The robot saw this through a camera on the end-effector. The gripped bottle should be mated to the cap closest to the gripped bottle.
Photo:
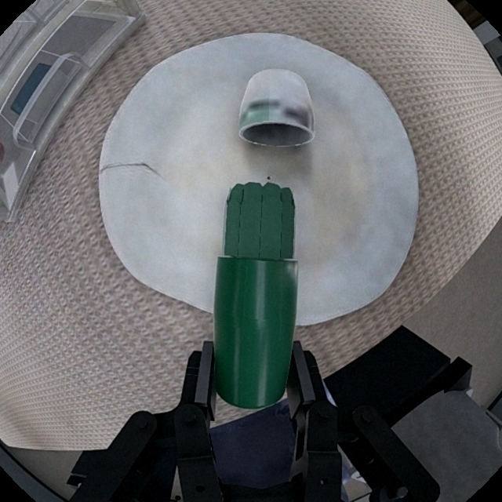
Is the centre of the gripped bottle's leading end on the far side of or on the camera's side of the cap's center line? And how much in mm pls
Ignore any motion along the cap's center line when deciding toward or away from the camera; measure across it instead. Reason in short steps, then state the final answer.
Leading end at (261, 190), cap at (276, 136)
Gap along the axis ≈ 29.8 mm
Pushed straight in, it lands at (263, 130)
Its miss has a component of 4.6 px towards the camera
Scale that way ≈ 0.67 px/mm
Offset = 4.6 / 0.67 = 6.9 mm
Answer: Camera's side, 6.9 mm

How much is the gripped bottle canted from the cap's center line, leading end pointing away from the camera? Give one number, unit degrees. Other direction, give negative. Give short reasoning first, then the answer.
If it were straight, the gripped bottle would be seen about 84° from end-on
It's seen about 75° from end-on
Its back end leans 84 - 75 = 9° towards the camera, so its leading end points away from the camera
Answer: 9
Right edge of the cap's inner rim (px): (310, 138)
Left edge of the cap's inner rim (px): (242, 135)
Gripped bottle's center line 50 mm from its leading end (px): (255, 298)
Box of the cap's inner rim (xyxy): [242, 123, 310, 145]
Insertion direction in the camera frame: [0.04, -0.99, -0.17]
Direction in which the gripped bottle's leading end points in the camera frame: [0.05, -1.00, 0.00]
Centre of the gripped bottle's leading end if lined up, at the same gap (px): (274, 192)
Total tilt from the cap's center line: 10 degrees
